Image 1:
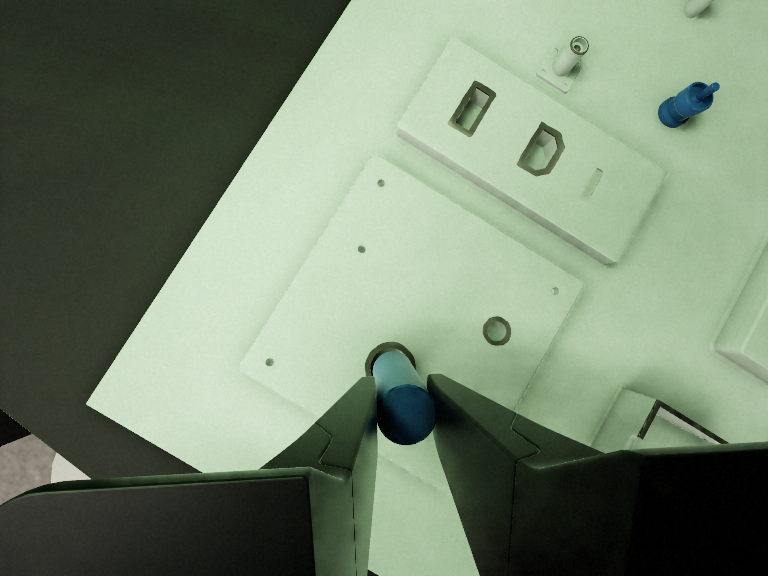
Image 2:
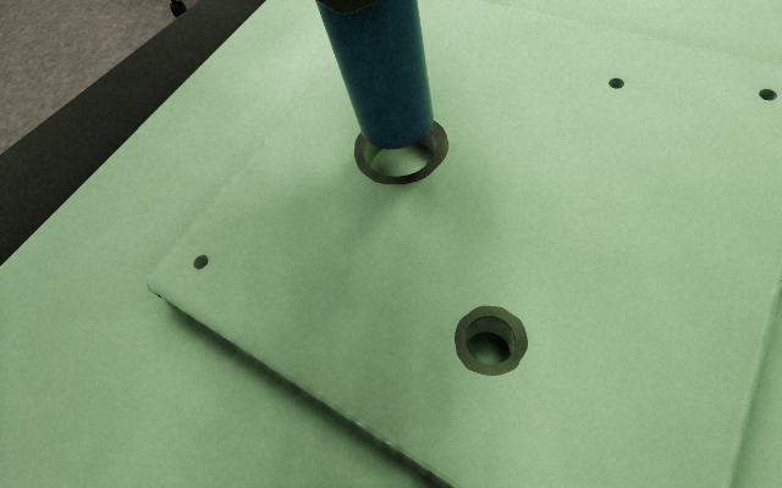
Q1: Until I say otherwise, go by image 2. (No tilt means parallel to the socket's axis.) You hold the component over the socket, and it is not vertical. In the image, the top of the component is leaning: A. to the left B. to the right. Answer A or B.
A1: A
